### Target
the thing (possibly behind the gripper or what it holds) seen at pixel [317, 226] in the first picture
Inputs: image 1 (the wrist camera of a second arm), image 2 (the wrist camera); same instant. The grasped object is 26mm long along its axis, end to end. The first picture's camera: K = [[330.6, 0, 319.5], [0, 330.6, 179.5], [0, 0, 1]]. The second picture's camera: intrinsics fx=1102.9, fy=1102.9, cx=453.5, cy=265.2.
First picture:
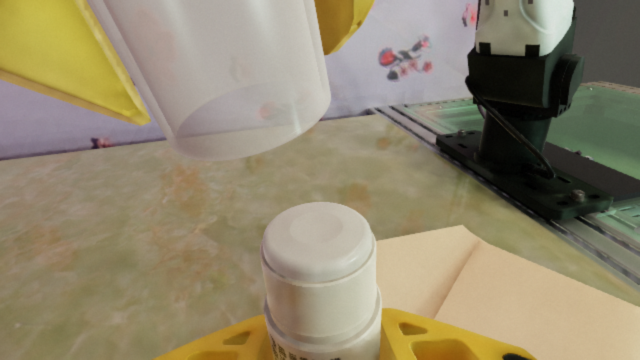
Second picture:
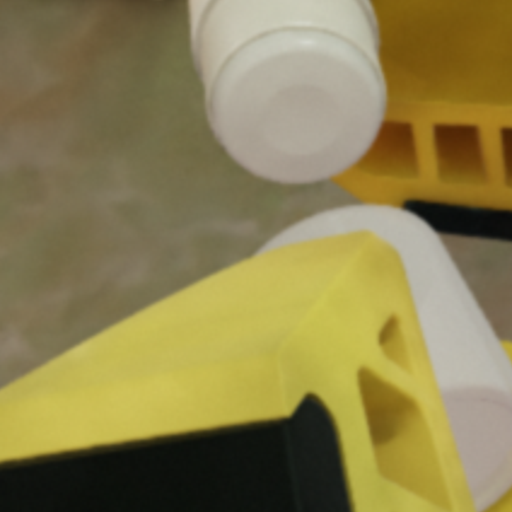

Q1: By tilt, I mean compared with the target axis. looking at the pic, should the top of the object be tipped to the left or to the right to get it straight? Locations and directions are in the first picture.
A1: right

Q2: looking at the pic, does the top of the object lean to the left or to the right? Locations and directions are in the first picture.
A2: left

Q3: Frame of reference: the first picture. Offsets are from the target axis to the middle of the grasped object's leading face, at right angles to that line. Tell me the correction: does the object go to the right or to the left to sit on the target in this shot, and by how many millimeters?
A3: To the right, 9.1 millimeters

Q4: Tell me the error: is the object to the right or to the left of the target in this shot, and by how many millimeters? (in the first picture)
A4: To the left, 9.1 millimeters

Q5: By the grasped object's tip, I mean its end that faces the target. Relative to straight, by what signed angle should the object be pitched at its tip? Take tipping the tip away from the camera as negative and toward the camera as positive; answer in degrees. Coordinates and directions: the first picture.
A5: +10°

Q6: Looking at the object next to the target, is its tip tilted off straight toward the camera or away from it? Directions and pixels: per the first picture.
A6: Its tip is tilted off away from the camera.
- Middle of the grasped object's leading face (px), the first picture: (251, 113)
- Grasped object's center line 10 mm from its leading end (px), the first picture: (227, 48)
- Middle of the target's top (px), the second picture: (299, 119)
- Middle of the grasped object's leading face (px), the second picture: (338, 290)
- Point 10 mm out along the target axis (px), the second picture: (307, 164)
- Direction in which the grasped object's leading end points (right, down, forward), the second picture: [-0.38, -0.67, 0.63]
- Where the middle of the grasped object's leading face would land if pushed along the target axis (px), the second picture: (318, 179)
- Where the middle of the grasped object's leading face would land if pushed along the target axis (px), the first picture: (268, 230)

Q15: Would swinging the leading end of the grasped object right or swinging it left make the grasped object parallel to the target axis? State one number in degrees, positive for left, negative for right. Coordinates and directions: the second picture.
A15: -11

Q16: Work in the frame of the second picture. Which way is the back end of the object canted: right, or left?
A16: It's canted right.
